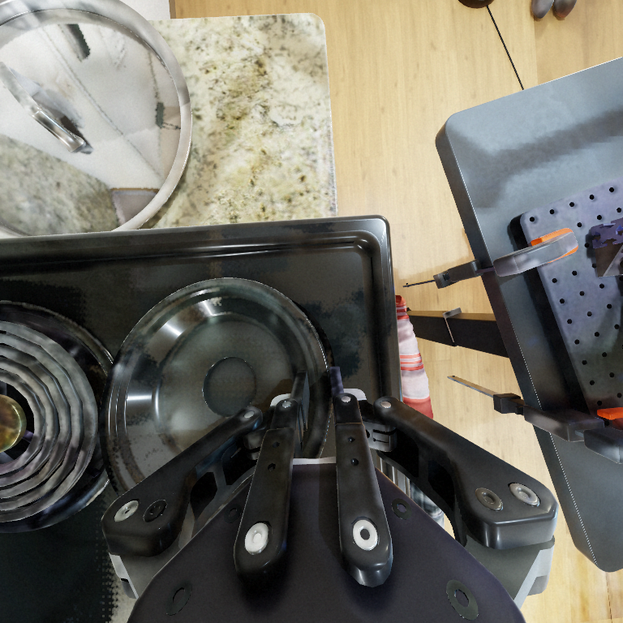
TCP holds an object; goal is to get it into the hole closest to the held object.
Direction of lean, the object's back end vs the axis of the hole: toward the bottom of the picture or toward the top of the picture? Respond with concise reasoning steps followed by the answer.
Leading end at (231, 385)
30 mm back along its center line: (214, 387)
If it were straight, that would be at (217, 399)
The difference has a component of 11.3 px toward the top of the picture
At about 1.27 px/mm, that's 11.3 / 1.27 = 8.9 mm
Its back end leans asin(8.9 / 30) = 17° that way, so its leading end points toward the bottom of the picture
So: Up

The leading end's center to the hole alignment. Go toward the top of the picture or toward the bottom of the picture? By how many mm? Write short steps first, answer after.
Leading end at (231, 385), hole at (252, 372)
Gap along the axis ≈ 17.5 mm
Pushed straight in, it lands at (238, 378)
Its miss has a component of 5.8 px toward the bottom of the picture
Scale that way ≈ 0.98 px/mm
Offset = 5.8 / 0.98 = 5.9 mm
So: Up, 5.9 mm

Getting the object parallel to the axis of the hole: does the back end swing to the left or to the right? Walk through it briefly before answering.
Leading end at (231, 385)
30 mm back along its center line: (214, 387)
If it were straight, that would be at (217, 399)
The difference has a component of 4.4 px to the left
At about 1.29 px/mm, that's 4.4 / 1.29 = 3.4 mm
Its back end leans asin(3.4 / 30) = 7° that way, so its leading end points to the right
So: Right

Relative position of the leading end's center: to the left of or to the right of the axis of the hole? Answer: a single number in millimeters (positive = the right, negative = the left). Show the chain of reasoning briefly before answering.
Leading end at (231, 385), hole at (252, 372)
Gap along the axis ≈ 17.5 mm
Pushed straight in, it lands at (238, 378)
Its miss has a component of 13.8 px to the left
Scale that way ≈ 0.99 px/mm
Offset = 13.8 / 0.99 = 13.9 mm
So: -13.9
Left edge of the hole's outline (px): (167, 373)
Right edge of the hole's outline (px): (335, 372)
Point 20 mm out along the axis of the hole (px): (246, 379)
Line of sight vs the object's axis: 26 degrees
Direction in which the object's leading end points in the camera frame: [0.09, 0.29, 0.95]
